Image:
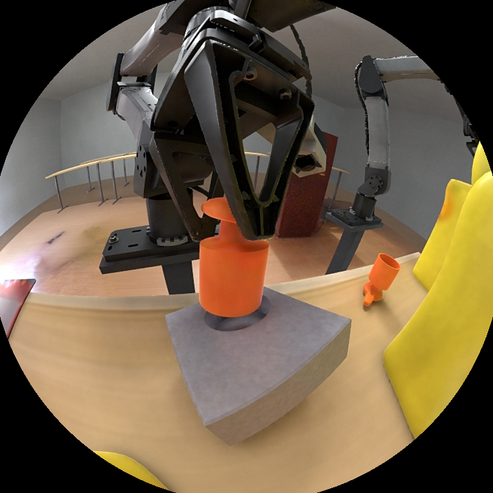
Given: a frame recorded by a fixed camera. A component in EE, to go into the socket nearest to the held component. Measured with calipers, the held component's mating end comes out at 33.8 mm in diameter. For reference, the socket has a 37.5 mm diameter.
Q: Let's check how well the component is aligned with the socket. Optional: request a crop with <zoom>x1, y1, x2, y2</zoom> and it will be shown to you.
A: <zoom>130, 190, 320, 380</zoom>
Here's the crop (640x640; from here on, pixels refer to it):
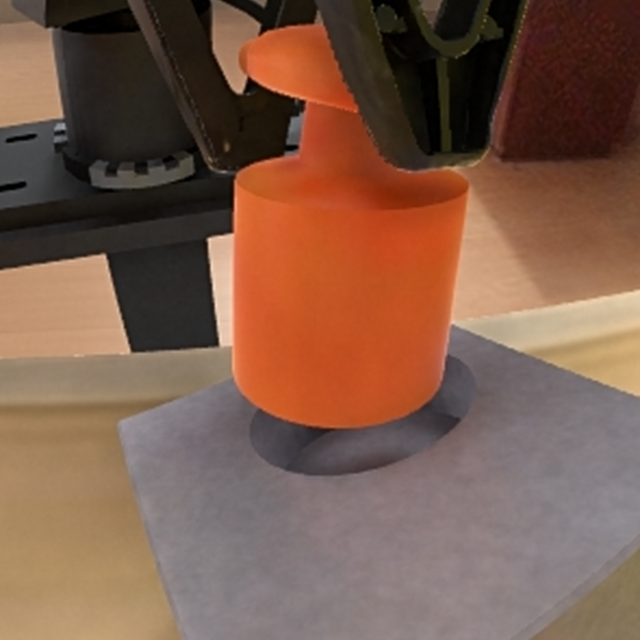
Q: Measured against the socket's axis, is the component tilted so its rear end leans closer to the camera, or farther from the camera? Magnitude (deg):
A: 7° closer
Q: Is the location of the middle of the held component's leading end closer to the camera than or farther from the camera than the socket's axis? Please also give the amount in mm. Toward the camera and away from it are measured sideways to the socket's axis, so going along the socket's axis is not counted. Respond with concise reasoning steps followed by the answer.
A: Leading end at (338, 364), socket at (360, 402)
Gap along the axis ≈ 7.2 mm
Pushed straight in, it lands at (349, 402)
Its miss has a component of 3.8 px farther from the camera
Scale that way ≈ 3.04 px/mm
Offset = 3.8 / 3.04 = 1.2 mm
Final answer: 1.2 mm farther
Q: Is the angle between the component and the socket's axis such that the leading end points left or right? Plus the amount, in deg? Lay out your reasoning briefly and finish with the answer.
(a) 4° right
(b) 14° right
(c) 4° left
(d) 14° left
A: Leading end at (338, 364)
30 mm back along its center line: (341, 180)
If it were straight, that would be at (288, 182)
The difference has a component of 51.3 px right
At about 7.01 px/mm, that's 51.3 / 7.01 = 7.3 mm
Its rear end leans asin(7.3 / 30) = 14° that way, so its leading end points left
Final answer: d
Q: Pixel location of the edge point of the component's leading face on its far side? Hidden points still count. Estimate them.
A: (328, 317)
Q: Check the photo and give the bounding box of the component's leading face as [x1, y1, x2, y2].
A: [232, 317, 442, 427]
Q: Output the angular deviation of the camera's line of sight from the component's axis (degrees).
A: 58
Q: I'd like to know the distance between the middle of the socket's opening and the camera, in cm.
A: 9.8 cm
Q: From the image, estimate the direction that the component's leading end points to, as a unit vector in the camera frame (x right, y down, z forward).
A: [-0.05, 0.97, 0.26]
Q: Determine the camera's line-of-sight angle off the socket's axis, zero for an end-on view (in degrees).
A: 60
